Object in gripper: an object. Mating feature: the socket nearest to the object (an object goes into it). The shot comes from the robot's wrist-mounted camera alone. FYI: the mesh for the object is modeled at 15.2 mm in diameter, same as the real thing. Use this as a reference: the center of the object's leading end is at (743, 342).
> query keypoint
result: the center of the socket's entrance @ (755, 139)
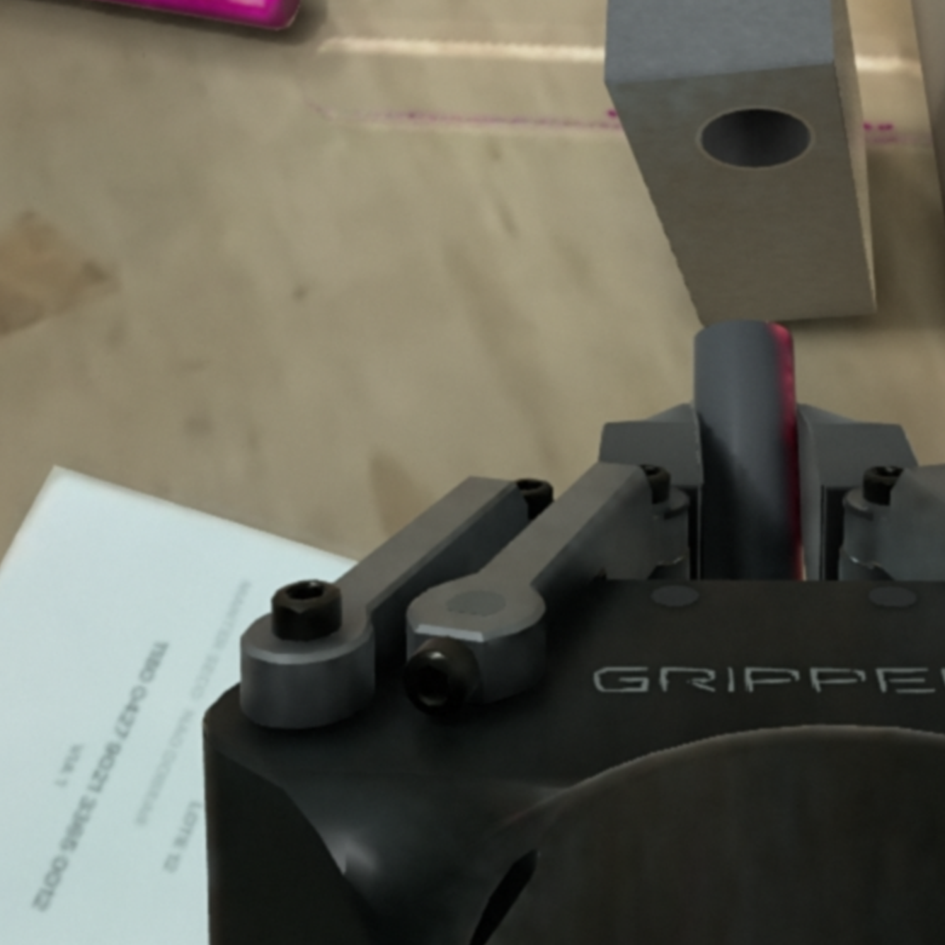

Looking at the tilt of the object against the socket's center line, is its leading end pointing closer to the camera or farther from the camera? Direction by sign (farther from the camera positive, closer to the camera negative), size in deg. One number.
1
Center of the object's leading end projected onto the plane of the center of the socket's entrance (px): (740, 139)
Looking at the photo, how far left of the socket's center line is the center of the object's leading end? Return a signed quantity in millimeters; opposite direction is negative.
2.5
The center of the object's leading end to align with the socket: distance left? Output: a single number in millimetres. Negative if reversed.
-2.5
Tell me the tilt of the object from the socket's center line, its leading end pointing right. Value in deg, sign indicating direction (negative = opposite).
0
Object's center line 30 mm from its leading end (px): (747, 536)
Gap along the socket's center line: 36.4 mm
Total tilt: 1°
